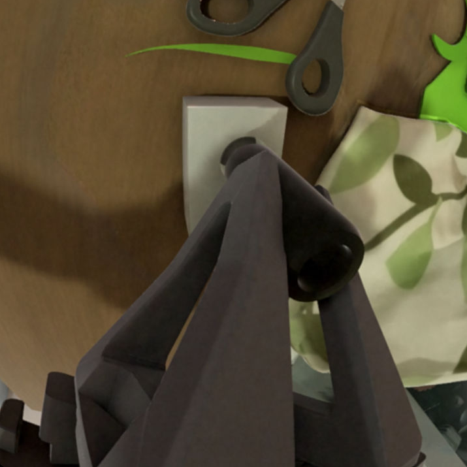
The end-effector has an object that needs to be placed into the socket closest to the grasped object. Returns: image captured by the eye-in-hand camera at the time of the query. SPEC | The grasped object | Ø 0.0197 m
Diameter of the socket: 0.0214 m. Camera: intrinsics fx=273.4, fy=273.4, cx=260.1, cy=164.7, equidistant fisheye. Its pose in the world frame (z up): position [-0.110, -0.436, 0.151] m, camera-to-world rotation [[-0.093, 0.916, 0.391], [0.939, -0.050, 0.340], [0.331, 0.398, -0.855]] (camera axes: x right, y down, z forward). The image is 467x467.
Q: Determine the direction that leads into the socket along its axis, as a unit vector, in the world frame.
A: [0.00, 0.00, -1.00]
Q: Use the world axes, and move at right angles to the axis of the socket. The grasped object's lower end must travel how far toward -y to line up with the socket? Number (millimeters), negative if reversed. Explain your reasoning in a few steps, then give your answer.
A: Move to the right ≈ 2.8 mm, along [-0.10, 1.00, 0.00]
Move toward the bottom of the picture ≈ 4.2 mm, along [1.00, 0.10, 0.00]
y: 2.8 × 1.0 + 4.2 × 0.1 = 3.2 mm
Answer: -3.2
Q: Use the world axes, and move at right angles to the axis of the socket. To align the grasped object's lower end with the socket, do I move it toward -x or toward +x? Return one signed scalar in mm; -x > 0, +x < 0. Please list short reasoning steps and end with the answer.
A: Move to the right ≈ 2.8 mm, along [-0.10, 1.00, 0.00]
Move toward the bottom of the picture ≈ 4.2 mm, along [1.00, 0.10, 0.00]
x: 2.8 × -0.1 + 4.2 × 1.0 = 3.9 mm
Answer: -3.9
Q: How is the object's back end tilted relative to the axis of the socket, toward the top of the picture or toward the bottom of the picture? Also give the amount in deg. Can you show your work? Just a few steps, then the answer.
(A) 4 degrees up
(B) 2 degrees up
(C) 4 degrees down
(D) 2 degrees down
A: Leading end at [250, 168]
50 mm back along its center line: [316, 256]
If it were straight, that would be at [322, 265]
The difference has a component of 10.9 px toward the top of the picture
At about 3.41 px/mm, that's 10.9 / 3.41 = 3.2 mm
Its back end leans asin(3.2 / 50) = 4° that way, so its leading end points toward the bottom of the picture
Answer: A
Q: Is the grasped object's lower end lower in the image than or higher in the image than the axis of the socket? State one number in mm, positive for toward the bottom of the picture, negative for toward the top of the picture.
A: -4.2
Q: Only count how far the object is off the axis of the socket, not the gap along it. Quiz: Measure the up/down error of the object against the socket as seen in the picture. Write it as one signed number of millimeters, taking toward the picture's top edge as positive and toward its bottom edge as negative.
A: +4.2 mm
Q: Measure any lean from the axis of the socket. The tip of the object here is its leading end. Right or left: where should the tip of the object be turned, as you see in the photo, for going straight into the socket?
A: left
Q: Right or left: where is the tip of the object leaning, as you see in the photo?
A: right
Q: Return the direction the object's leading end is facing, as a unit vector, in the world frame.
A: [0.06, 0.04, -1.00]
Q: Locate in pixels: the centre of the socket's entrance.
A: [245, 160]
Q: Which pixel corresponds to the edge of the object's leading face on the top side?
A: [249, 142]
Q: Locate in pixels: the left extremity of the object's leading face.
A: [224, 172]
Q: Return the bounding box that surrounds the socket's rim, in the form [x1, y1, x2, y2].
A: [220, 136, 269, 183]
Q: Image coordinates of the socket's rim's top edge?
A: [244, 136]
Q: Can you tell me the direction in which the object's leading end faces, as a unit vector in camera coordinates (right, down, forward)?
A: [-0.30, -0.34, 0.89]
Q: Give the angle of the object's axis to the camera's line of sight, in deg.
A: 26 degrees
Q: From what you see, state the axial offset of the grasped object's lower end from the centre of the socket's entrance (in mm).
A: 16.3 mm
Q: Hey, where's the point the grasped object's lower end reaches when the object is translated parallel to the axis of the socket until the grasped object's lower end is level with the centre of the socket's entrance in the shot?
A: [238, 152]
